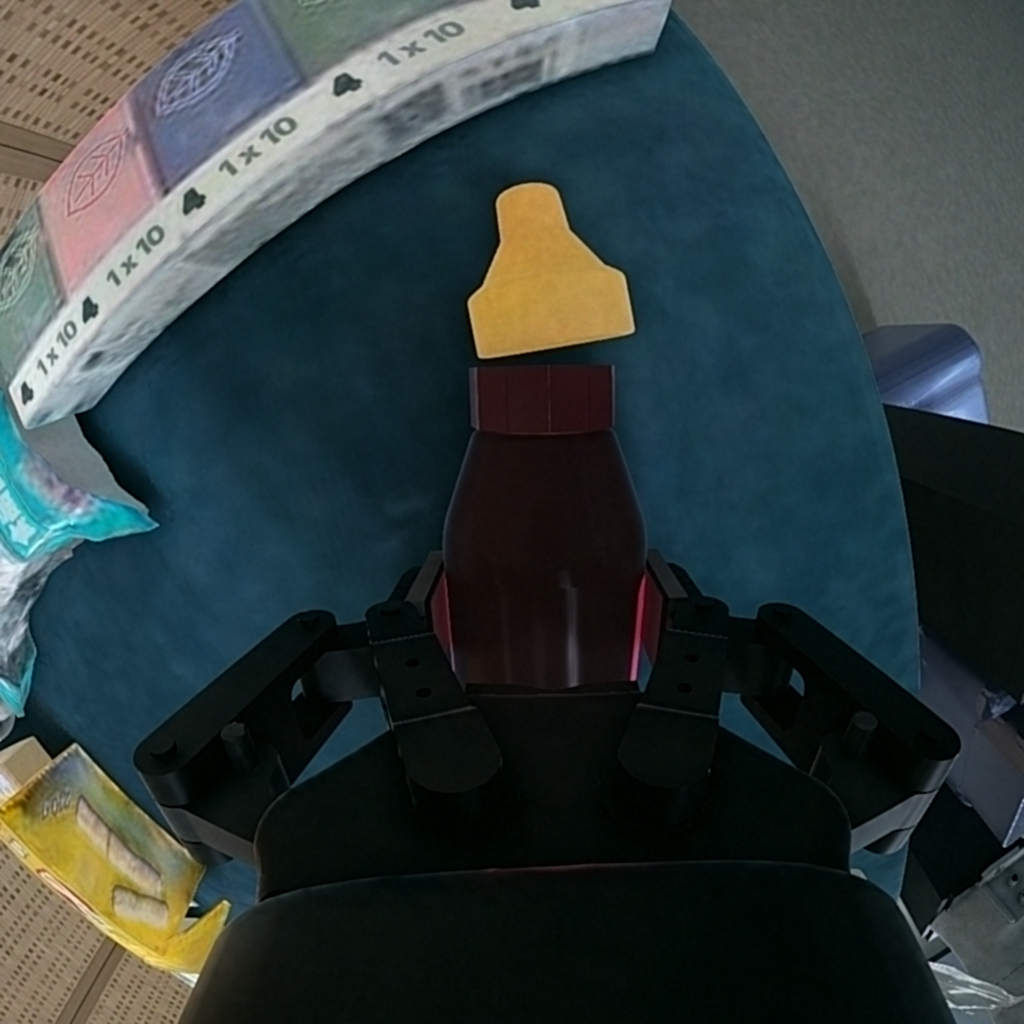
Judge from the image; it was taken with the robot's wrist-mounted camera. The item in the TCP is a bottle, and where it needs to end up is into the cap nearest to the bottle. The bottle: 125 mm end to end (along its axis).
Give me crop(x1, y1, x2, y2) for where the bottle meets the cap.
crop(210, 210, 730, 730)
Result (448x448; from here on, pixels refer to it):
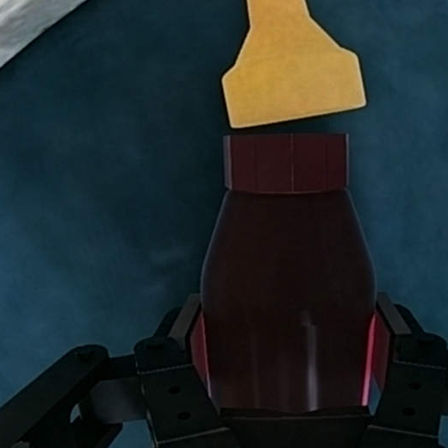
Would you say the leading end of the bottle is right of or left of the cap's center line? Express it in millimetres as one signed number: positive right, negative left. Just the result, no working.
-5
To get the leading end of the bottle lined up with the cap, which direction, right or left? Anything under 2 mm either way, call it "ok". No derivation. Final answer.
right
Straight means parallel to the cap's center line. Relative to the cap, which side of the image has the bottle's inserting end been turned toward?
Right
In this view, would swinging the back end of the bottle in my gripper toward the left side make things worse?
Yes
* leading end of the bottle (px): x=286, y=134
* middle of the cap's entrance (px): x=298, y=115
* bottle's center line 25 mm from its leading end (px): x=287, y=216
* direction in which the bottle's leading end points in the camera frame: [-0.03, -0.96, -0.28]
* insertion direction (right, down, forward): [-0.19, -0.94, -0.27]
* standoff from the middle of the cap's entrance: 5 mm
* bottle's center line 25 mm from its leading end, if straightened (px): x=300, y=215
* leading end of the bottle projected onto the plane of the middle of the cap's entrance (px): x=283, y=117
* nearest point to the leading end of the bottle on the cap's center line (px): x=301, y=131
